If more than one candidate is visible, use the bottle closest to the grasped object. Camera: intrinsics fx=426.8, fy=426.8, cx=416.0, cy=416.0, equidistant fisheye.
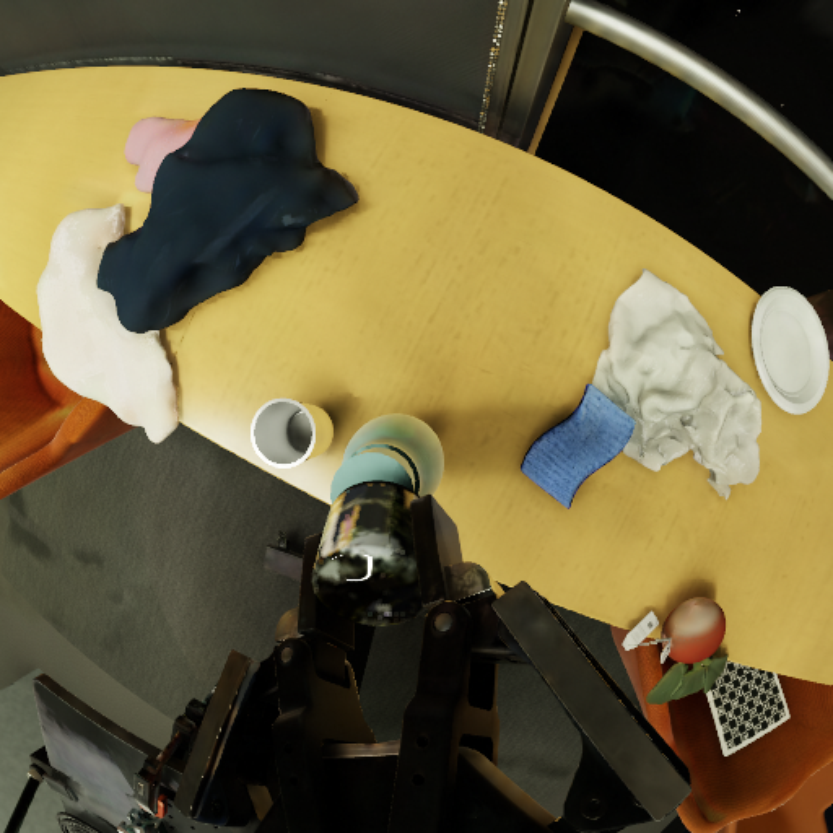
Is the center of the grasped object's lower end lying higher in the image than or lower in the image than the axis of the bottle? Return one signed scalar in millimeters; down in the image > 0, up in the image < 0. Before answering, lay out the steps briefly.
Leading end at [381, 520], bottle at [371, 494]
Gap along the axis ≈ 8.8 mm
Pushed straight on, it lands at [383, 515]
Its miss has a component of 20.5 px down in the image
Scale that way ≈ 2.59 px/mm
Offset = 20.5 / 2.59 = 7.9 mm
Answer: 7.9

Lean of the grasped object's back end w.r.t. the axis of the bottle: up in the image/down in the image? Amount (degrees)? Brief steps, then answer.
Leading end at [381, 520]
30 mm back along its center line: [374, 584]
If it were straight, that would be at [370, 543]
The difference has a component of 45.0 px down in the image
At about 3.14 px/mm, that's 45.0 / 3.14 = 14.3 mm
Its back end leans asin(14.3 / 30) = 28° that way, so its leading end points up in the image
Answer: down, 28°

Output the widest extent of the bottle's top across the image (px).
85 px

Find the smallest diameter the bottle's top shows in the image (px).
82 px

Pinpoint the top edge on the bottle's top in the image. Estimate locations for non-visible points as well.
[371, 451]

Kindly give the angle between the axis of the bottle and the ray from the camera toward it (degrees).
12°
